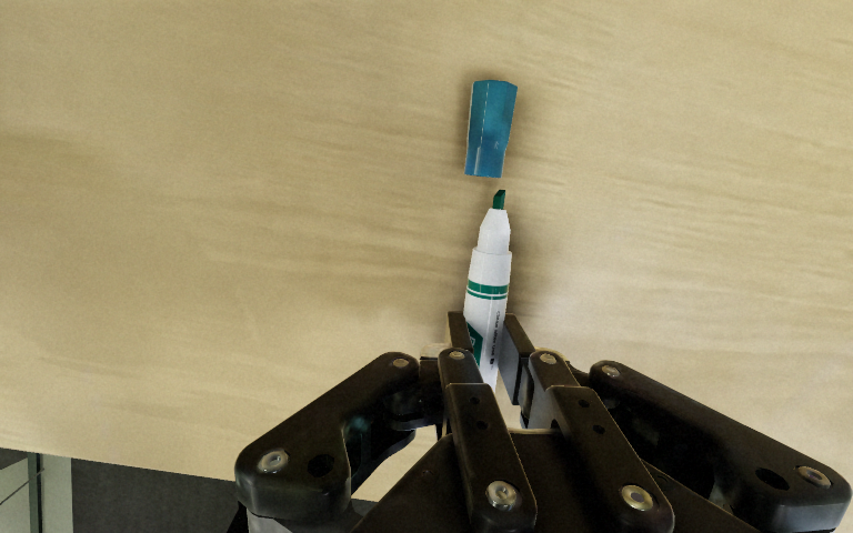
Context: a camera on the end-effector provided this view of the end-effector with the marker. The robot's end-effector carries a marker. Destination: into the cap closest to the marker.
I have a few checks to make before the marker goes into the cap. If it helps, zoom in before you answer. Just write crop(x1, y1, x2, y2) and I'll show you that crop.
crop(440, 160, 570, 290)
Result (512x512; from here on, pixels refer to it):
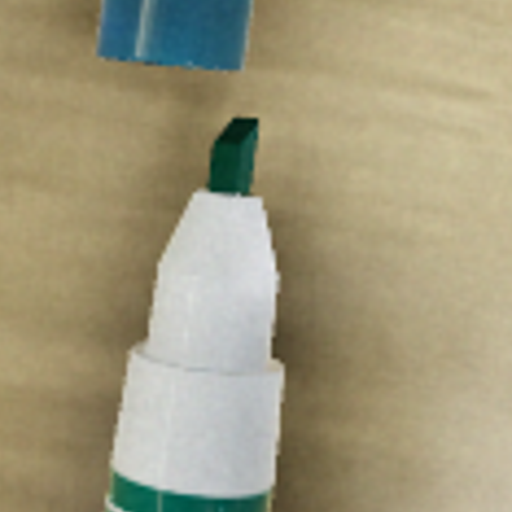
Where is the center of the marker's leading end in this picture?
(241, 117)
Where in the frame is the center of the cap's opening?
(168, 65)
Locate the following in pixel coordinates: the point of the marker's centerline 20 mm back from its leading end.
(216, 313)
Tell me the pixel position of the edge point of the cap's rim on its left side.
(103, 58)
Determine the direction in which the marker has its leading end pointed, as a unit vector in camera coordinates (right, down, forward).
[0.09, -0.97, -0.25]
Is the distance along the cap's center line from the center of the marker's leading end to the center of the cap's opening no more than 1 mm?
no
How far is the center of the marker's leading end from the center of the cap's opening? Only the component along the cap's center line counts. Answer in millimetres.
4.3 mm
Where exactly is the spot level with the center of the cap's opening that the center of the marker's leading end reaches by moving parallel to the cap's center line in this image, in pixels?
(248, 73)
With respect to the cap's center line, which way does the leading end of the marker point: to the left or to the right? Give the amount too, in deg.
1° left
